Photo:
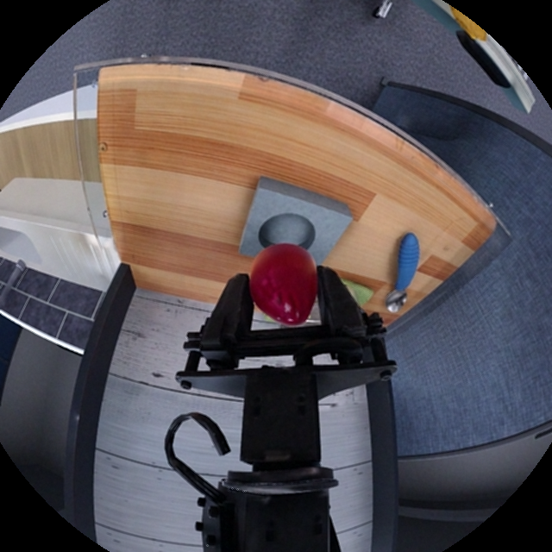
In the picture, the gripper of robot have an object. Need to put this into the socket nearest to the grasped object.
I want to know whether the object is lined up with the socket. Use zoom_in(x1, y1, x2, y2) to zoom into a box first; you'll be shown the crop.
zoom_in(190, 170, 380, 360)
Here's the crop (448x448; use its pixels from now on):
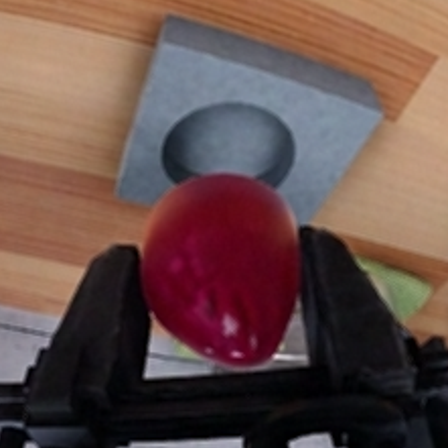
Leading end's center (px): (220, 240)
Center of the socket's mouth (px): (228, 157)
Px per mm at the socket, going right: 3.1
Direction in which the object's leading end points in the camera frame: [0.03, -0.57, 0.82]
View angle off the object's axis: 33°
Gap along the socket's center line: 34.2 mm
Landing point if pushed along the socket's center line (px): (218, 158)
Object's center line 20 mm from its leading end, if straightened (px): (222, 300)

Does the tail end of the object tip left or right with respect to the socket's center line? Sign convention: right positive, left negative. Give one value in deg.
0

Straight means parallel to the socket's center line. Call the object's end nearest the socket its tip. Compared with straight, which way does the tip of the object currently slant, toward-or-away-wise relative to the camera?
Away from the camera

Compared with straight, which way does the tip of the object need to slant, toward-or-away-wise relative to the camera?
Toward the camera
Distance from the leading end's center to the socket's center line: 3.3 mm
